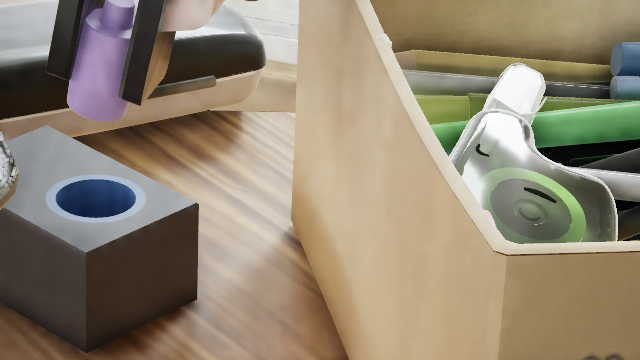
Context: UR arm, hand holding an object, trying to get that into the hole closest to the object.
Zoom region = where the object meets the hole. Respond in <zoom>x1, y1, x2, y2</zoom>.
<zoom>0, 0, 310, 310</zoom>
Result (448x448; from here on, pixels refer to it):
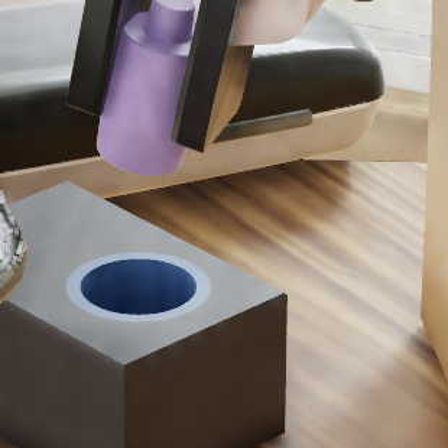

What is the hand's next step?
Tilt the object's back end 11.4 degrees left and 2.8 degrees away from the camera, pivoting on its lower end. Move the object 0.33 cm toward the camera. Then guide it straight in.

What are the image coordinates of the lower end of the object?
[139, 154]

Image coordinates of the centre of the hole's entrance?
[138, 286]

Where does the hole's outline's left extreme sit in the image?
[79, 286]

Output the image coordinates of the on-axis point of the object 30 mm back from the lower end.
[170, 15]

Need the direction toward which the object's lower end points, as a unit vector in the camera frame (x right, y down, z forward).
[-0.24, 0.84, 0.49]

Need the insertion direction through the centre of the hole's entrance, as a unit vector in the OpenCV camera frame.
[-0.04, 0.88, 0.47]

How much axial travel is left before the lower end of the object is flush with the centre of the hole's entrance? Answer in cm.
2.68 cm

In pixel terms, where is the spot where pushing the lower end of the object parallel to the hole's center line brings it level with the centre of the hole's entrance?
[140, 278]

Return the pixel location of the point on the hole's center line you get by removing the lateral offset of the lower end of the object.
[137, 161]

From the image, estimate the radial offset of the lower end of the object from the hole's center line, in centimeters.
0.33 cm
